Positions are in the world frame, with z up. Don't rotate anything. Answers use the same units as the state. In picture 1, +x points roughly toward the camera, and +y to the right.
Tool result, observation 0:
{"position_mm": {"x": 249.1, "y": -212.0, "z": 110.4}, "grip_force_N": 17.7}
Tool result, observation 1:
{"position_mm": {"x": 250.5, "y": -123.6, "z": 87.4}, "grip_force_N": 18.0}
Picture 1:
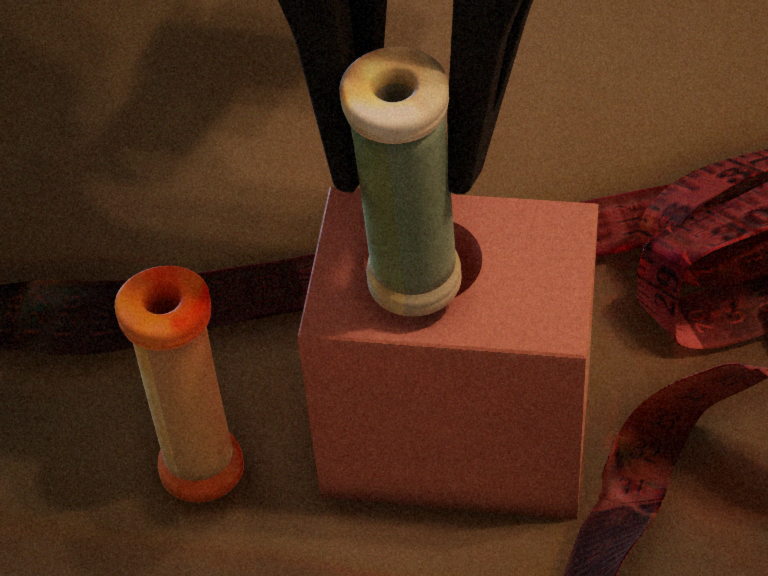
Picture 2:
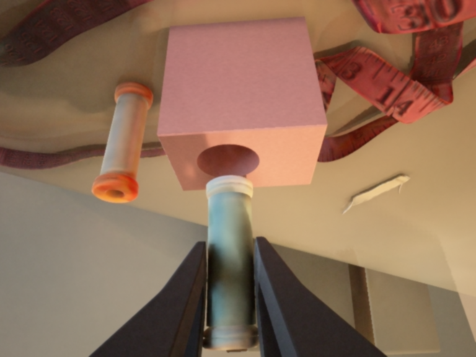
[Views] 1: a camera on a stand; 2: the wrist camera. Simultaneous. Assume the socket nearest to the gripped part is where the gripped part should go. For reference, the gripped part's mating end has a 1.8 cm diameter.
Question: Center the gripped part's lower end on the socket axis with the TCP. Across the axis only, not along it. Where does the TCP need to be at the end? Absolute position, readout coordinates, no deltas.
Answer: {"x": 241.6, "y": -122.5, "z": 87.4}
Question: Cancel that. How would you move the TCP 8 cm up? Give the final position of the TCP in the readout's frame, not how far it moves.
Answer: {"x": 250.5, "y": -123.6, "z": 167.4}
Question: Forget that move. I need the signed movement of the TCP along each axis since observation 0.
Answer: {"x": 1.4, "y": 88.4, "z": -23.0}
